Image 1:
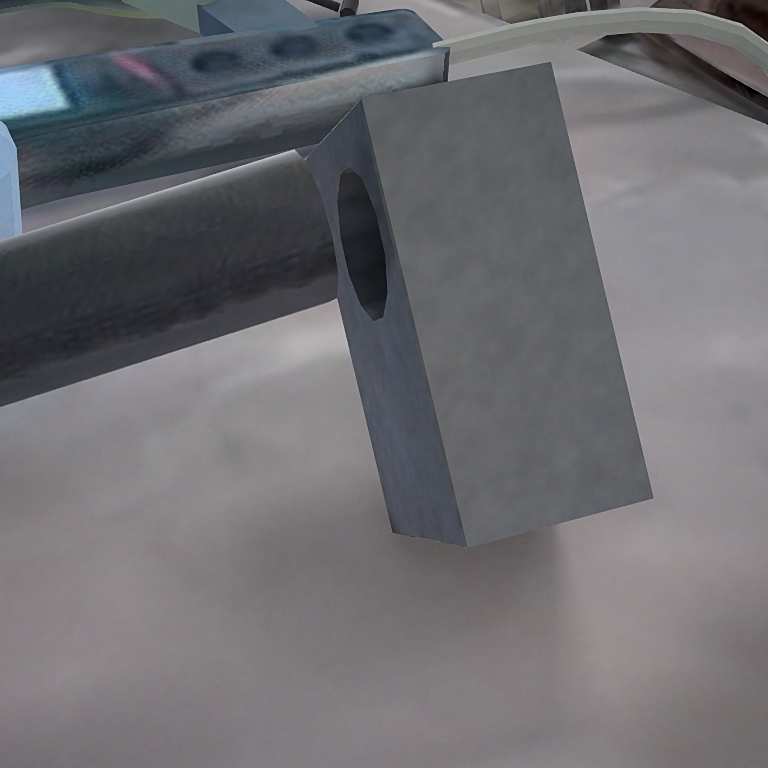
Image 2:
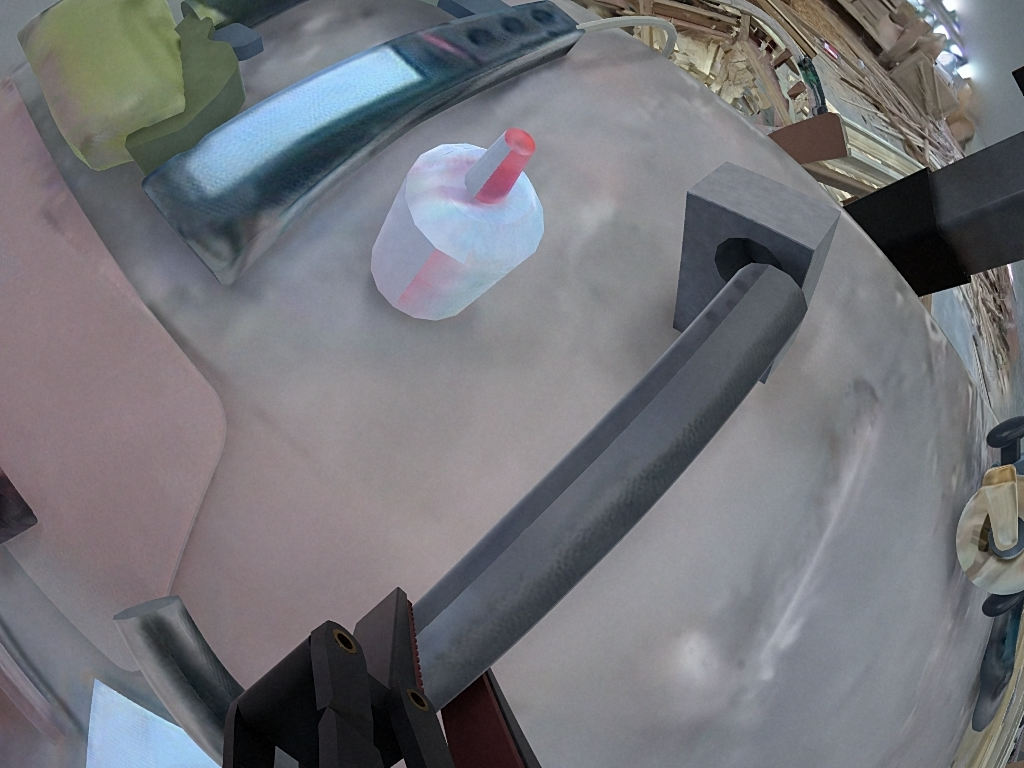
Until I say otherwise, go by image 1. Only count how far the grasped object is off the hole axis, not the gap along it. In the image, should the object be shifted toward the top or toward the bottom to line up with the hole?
Toward the bottom
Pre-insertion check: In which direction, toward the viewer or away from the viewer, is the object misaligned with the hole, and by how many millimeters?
Toward the viewer, 17.7 mm
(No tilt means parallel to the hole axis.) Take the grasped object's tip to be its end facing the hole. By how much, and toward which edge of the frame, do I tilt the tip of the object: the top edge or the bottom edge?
5° toward the bottom edge
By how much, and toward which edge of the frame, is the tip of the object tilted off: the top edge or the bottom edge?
5° toward the top edge
